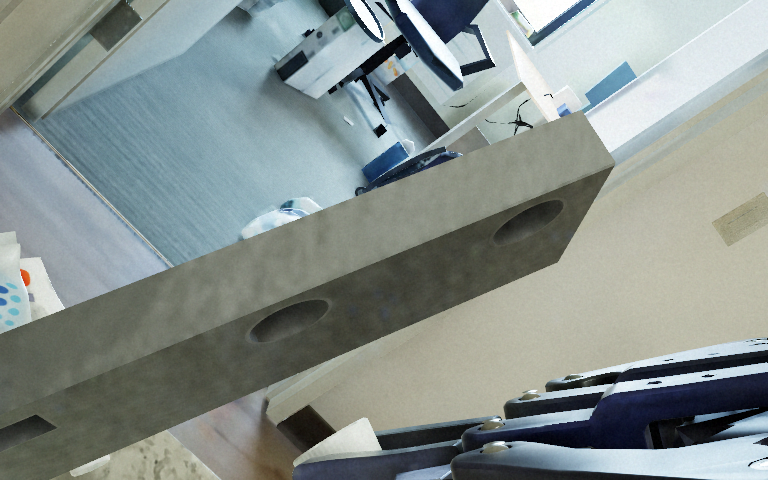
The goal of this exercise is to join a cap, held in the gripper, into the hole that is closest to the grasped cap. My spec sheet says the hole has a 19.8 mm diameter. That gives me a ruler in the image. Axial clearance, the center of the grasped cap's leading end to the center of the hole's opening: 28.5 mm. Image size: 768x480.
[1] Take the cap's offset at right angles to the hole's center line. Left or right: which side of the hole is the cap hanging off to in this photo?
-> left
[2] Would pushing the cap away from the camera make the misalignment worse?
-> Yes
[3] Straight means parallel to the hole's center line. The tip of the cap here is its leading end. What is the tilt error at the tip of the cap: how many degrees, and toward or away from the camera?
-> 8° toward the camera
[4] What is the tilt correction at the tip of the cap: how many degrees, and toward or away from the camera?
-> 8° away from the camera
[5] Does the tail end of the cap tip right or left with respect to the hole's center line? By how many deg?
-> right, 7 degrees
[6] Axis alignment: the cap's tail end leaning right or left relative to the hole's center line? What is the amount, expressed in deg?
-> right, 7 degrees
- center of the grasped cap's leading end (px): [329, 438]
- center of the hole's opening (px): [289, 321]
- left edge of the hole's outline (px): [249, 338]
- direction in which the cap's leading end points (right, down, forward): [-0.52, -0.83, 0.22]
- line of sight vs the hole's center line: 71 degrees
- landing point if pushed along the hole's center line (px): [282, 327]
